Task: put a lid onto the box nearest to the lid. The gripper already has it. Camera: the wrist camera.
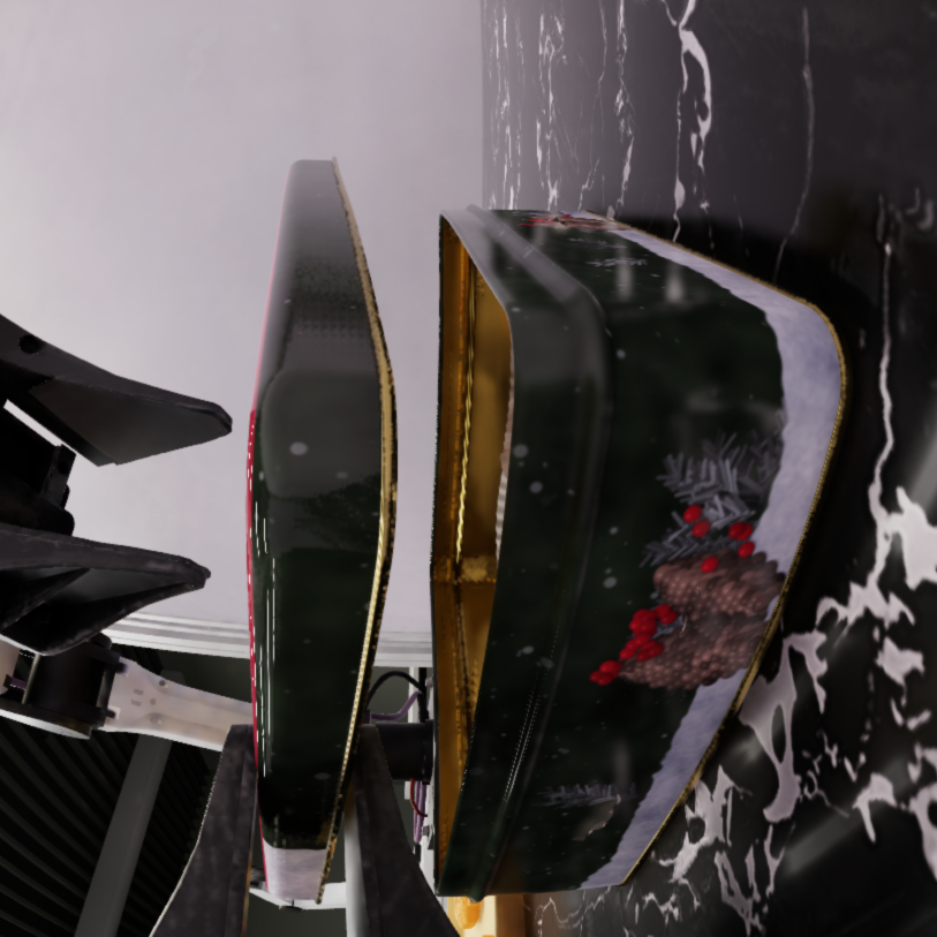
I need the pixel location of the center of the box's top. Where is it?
[450, 521]
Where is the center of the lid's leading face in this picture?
[335, 521]
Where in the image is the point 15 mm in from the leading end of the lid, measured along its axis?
[282, 519]
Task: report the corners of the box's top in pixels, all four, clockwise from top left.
[438, 203], [524, 318], [431, 910], [429, 572]
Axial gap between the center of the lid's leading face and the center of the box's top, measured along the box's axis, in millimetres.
33.4 mm
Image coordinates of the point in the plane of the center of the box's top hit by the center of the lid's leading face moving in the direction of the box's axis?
[455, 522]
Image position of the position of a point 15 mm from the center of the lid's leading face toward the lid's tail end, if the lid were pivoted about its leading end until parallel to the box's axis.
[282, 519]
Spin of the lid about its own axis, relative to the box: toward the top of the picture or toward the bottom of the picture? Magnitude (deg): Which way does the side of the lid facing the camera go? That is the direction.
Down, 9 deg
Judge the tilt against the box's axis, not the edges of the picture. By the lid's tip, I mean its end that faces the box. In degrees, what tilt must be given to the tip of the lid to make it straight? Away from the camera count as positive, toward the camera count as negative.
-9°
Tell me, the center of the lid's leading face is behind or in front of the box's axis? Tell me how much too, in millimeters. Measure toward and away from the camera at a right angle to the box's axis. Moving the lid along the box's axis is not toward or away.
Hard to tell from this view: somewhere between 26.0 mm in front and 8.0 mm in front. A closer look or another angle would help.
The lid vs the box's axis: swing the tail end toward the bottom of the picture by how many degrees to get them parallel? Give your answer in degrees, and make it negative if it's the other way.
0
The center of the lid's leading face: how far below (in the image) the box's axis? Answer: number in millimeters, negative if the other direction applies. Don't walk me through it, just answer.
0.5
